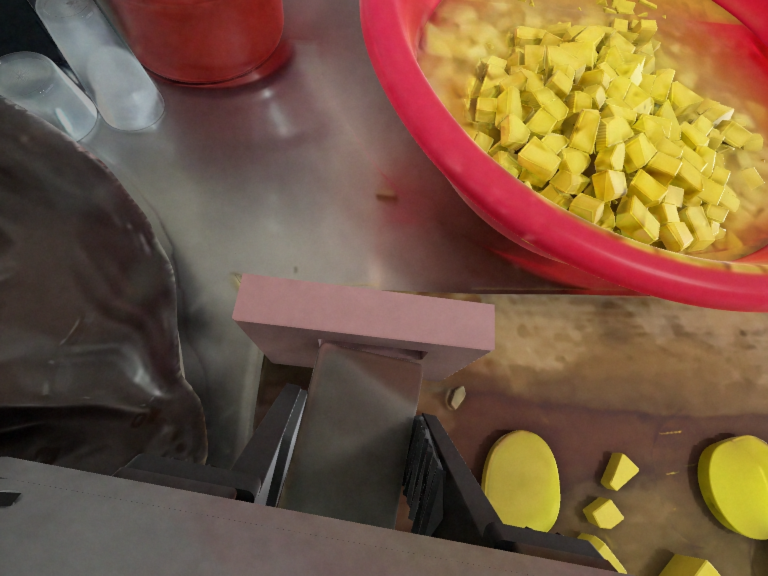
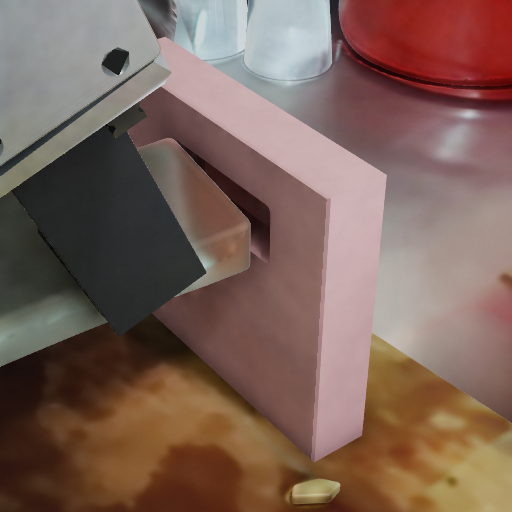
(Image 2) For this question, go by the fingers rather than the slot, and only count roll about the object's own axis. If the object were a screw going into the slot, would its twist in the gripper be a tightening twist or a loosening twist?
It would be a tightening twist of 3 degrees.
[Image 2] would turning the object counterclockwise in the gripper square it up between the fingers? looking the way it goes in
yes
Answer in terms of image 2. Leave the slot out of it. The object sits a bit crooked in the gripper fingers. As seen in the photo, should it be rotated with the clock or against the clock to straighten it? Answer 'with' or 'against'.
against
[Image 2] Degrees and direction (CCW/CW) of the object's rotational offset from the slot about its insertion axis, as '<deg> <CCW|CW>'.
7 CW
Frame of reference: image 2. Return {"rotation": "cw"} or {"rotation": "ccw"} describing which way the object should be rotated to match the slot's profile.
{"rotation": "ccw"}
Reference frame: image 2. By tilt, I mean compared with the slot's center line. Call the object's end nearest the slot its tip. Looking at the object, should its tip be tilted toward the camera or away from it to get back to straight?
away
